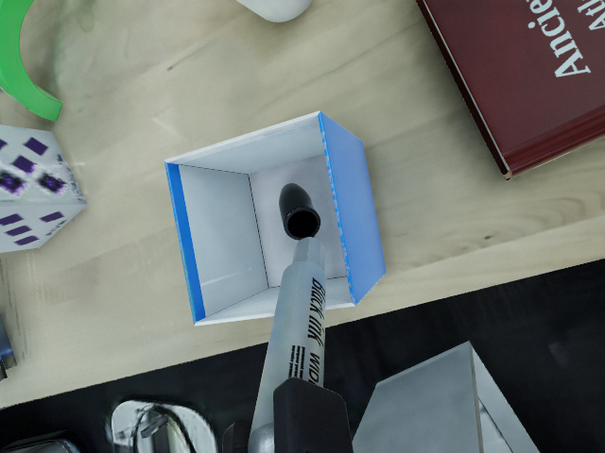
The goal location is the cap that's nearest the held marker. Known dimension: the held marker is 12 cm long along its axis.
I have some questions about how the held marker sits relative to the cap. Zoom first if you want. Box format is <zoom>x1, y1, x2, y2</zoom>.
<zoom>240, 160, 400, 320</zoom>
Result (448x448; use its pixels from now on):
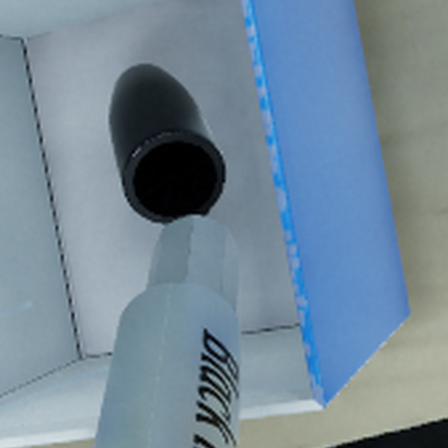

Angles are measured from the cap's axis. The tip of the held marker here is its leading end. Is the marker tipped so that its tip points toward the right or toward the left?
Its tip points toward the right.

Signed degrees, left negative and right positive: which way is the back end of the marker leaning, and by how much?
-12.7°

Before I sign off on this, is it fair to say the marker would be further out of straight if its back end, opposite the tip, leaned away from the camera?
No
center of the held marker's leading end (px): x=196, y=251
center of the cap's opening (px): x=175, y=179
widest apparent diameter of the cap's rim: 84 px
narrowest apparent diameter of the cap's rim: 74 px
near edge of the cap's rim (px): x=162, y=143
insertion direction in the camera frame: [-0.16, -0.46, 0.88]
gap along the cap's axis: 26.7 mm
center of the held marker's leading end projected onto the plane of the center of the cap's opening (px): x=174, y=187
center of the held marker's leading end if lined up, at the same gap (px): x=197, y=243
